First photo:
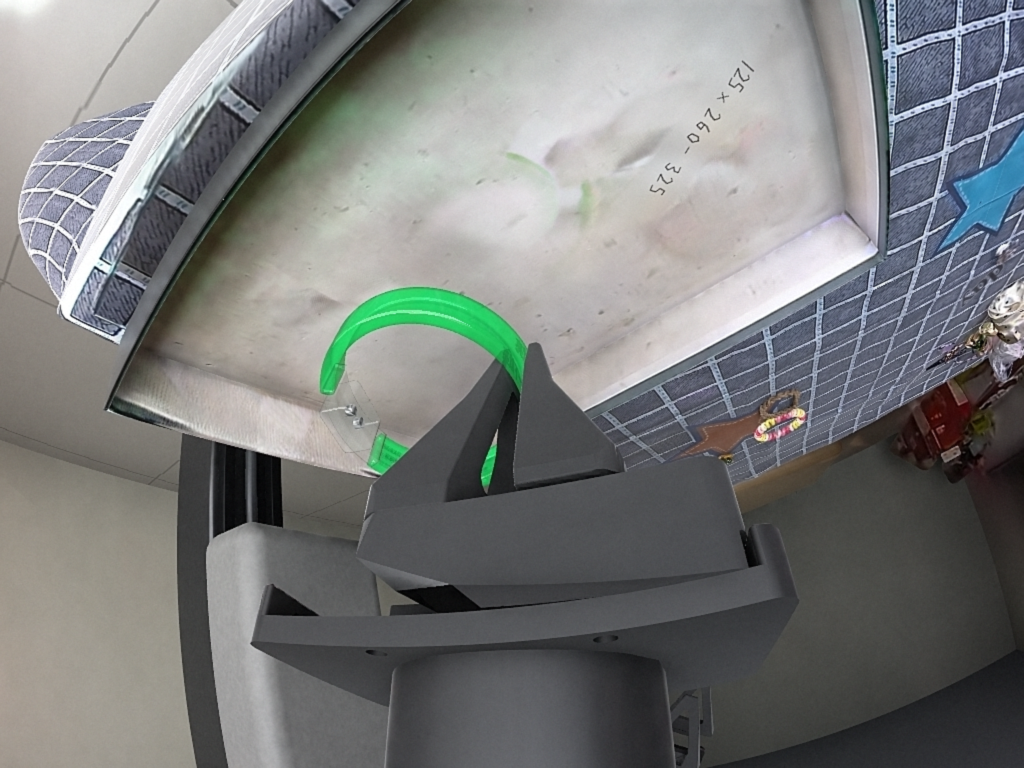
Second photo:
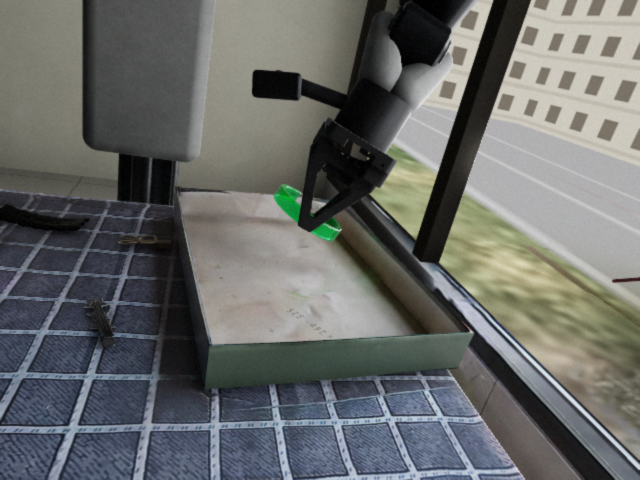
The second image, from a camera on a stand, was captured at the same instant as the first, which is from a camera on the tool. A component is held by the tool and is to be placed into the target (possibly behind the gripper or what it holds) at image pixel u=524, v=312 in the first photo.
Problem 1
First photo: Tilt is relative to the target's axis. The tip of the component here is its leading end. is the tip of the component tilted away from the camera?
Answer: yes

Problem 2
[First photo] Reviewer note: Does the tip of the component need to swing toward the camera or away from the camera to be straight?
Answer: The tip needs to swing 24° toward the camera.

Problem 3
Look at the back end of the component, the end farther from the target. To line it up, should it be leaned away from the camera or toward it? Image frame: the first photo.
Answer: Away

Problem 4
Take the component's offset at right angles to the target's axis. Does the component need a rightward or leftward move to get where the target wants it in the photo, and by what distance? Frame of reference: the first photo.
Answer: Rightward, 36.4 mm

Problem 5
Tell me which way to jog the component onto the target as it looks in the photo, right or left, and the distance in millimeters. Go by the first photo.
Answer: Right, 36.4 millimeters

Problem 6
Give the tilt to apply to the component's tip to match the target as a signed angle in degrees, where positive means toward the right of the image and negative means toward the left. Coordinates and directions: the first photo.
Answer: -11°

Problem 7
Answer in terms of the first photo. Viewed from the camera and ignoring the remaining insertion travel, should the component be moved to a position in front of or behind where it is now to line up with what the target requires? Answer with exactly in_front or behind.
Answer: in_front

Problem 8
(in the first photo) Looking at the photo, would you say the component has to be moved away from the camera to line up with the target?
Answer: No
